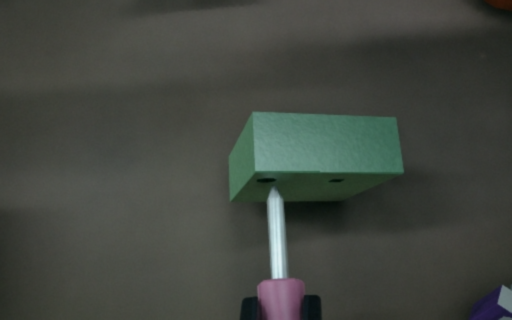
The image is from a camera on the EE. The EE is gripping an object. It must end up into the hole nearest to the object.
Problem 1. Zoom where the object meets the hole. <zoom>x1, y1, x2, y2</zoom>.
<zoom>220, 150, 320, 250</zoom>
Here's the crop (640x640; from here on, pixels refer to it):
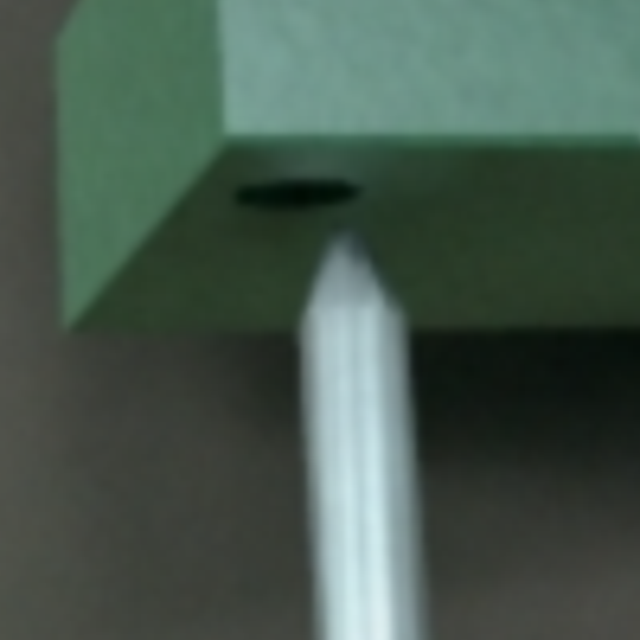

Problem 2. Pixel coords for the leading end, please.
(346, 230)

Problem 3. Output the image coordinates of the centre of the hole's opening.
(296, 194)

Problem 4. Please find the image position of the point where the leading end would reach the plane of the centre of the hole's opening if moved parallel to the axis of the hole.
(344, 208)

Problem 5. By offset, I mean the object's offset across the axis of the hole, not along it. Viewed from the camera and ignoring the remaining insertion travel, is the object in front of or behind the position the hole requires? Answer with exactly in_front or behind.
behind

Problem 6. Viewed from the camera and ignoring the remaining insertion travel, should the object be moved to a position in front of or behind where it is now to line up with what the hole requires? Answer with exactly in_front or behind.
in_front

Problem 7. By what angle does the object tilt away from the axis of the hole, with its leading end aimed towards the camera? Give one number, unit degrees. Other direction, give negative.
-9.6

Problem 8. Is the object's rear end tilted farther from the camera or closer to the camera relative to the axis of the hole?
closer

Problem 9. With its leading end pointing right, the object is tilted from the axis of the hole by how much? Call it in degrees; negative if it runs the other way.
-0.5

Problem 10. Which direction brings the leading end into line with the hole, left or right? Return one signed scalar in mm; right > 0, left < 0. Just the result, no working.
-3

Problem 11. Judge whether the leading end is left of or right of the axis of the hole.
right
